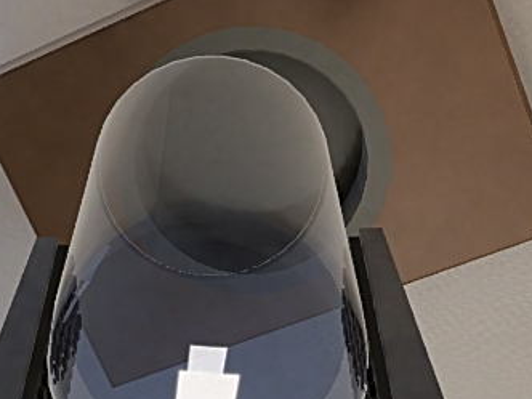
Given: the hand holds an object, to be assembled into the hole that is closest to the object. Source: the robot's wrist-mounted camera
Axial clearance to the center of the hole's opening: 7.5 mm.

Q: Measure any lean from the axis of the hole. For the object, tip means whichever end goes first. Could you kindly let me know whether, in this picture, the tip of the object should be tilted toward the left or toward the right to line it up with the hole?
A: The tip should be tilted toward the right.
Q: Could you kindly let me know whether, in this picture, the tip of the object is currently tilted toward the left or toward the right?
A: The tip is tilted toward the left.
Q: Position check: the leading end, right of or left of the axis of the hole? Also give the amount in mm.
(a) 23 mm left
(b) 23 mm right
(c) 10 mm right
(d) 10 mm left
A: d
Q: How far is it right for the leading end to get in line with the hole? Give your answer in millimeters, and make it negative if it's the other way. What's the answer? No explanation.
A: +10
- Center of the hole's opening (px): (249, 166)
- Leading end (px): (210, 170)
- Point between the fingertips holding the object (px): (208, 275)
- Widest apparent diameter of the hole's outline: 233 px
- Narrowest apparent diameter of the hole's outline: 223 px
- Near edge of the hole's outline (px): (271, 51)
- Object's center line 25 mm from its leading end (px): (210, 198)
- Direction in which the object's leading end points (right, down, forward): [0.08, -0.34, 0.94]
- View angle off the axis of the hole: 16 degrees
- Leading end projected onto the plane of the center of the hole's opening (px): (212, 163)
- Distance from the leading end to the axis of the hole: 10 mm
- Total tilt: 3 degrees
